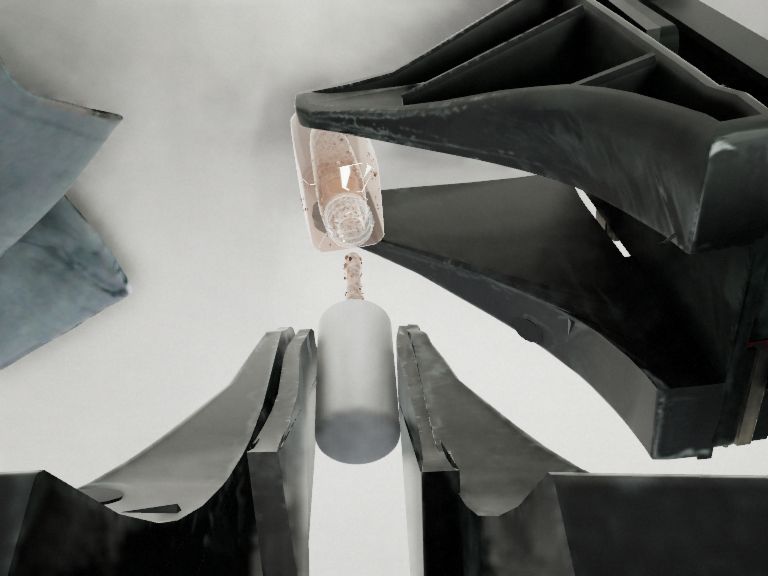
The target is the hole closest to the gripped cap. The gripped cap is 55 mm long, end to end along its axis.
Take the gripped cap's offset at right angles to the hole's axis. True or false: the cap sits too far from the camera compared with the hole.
False
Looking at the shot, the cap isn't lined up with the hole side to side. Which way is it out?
Left
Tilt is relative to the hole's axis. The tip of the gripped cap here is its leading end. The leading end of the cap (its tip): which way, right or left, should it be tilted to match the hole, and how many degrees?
Left, 7.1°
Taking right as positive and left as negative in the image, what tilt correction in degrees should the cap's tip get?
-7.1°
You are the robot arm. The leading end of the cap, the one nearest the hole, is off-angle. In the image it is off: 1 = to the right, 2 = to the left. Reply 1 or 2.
1
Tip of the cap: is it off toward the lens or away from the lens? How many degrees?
Toward the lens, 1.5°
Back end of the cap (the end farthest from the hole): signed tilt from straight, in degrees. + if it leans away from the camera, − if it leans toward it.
1.5°
